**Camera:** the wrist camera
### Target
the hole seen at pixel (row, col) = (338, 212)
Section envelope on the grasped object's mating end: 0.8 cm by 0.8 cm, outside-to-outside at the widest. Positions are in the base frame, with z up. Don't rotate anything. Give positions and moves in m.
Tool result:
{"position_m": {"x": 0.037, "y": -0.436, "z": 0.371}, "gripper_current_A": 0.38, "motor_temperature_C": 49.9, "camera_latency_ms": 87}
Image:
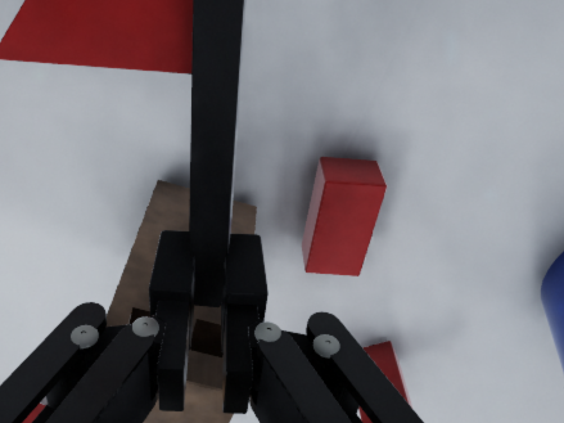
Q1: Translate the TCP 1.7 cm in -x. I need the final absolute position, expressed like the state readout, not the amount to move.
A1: {"x": 0.020, "y": -0.436, "z": 0.371}
